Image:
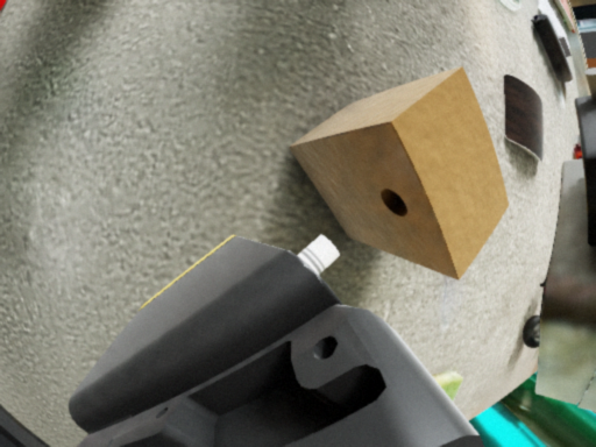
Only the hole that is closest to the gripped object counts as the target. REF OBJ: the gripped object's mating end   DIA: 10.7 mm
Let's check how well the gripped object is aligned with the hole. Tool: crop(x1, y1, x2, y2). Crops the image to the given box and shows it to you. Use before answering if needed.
crop(300, 150, 440, 290)
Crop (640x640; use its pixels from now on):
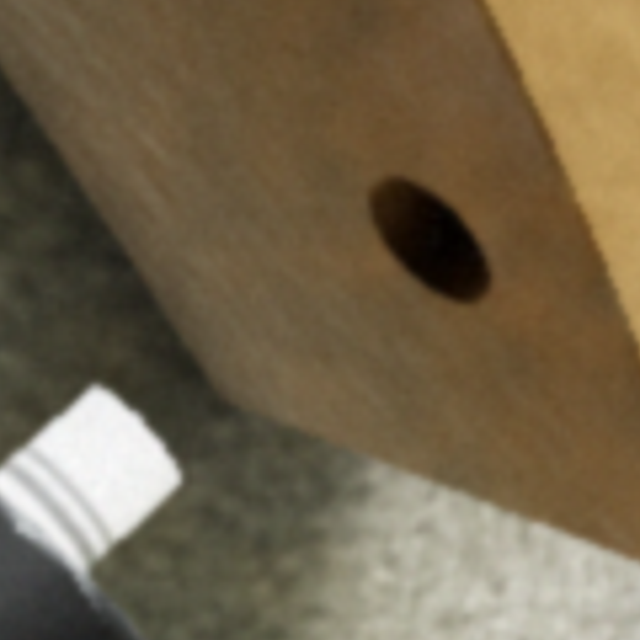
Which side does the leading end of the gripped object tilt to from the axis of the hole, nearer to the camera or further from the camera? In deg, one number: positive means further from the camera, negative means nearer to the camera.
0.4
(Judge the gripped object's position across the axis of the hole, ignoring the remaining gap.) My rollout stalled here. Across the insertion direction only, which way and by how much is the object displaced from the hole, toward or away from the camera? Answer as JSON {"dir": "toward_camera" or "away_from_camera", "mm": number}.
{"dir": "away_from_camera", "mm": 5}
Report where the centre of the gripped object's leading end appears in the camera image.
[135, 437]
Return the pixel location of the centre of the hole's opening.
[428, 241]
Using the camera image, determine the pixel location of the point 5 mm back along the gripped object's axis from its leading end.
[90, 477]
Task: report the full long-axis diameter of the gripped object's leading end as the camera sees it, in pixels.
130 px
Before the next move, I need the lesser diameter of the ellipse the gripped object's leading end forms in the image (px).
30 px
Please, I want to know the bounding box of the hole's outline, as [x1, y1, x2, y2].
[368, 176, 490, 303]
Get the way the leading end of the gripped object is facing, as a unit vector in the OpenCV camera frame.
[0.75, -0.63, 0.19]
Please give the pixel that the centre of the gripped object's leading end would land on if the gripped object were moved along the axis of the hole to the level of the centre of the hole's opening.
[369, 219]
